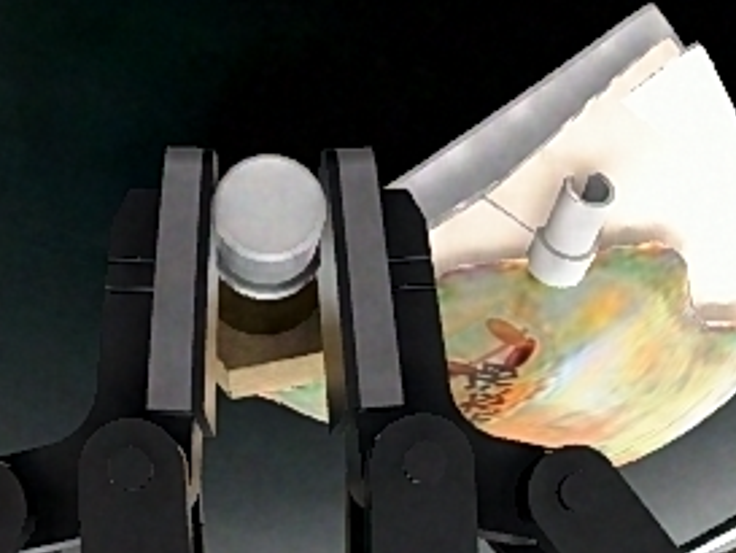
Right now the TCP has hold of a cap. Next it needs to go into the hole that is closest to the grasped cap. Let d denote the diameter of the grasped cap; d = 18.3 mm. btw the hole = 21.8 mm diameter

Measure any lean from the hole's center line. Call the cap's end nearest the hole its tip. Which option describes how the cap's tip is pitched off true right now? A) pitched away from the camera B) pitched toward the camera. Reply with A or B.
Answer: A
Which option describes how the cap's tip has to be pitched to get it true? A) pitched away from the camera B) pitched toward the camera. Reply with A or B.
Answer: B
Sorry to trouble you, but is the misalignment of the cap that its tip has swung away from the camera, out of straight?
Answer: Yes
